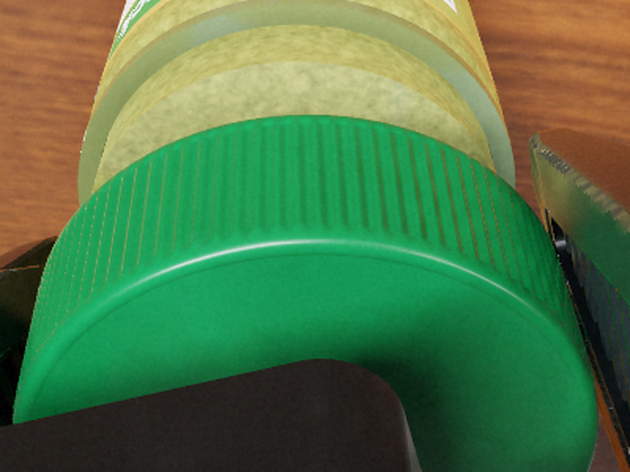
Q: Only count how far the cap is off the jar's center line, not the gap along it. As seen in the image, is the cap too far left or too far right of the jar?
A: Too far right
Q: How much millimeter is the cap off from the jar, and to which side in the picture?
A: 0.7 mm to the right
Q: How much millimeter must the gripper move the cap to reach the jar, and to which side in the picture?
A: 0.7 mm to the left
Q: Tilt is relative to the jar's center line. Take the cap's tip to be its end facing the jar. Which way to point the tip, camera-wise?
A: Away from the camera.
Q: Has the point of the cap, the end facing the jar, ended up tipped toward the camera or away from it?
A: Toward the camera
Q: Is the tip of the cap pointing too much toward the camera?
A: Yes
